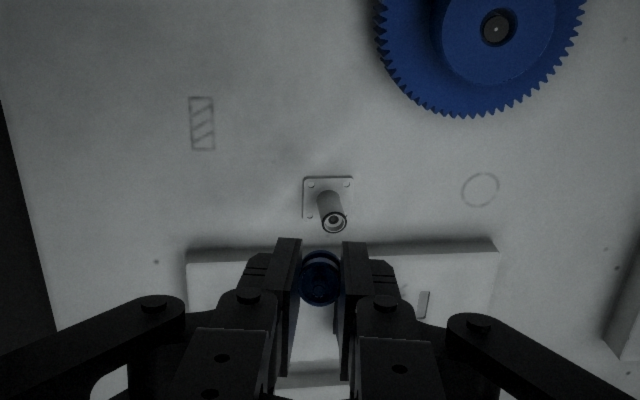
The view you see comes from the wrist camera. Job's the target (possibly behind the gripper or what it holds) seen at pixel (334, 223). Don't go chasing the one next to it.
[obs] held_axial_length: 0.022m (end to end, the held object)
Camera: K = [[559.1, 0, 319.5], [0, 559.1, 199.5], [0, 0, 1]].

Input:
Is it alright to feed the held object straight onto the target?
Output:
No. Tilt the held object's back end 3° right and 25° farther from the camera, pivoting on its leading end. Shift the held object 7.8 mm right and 1.9 mm closer to the camera. Then guide it straight on.
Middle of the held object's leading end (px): [320, 272]
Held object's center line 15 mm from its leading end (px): [319, 284]
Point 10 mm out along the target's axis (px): [339, 240]
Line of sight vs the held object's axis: 13°
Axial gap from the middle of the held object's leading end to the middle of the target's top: 21.1 mm
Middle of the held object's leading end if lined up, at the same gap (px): [345, 260]
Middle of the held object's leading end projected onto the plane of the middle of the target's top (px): [312, 233]
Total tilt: 25°
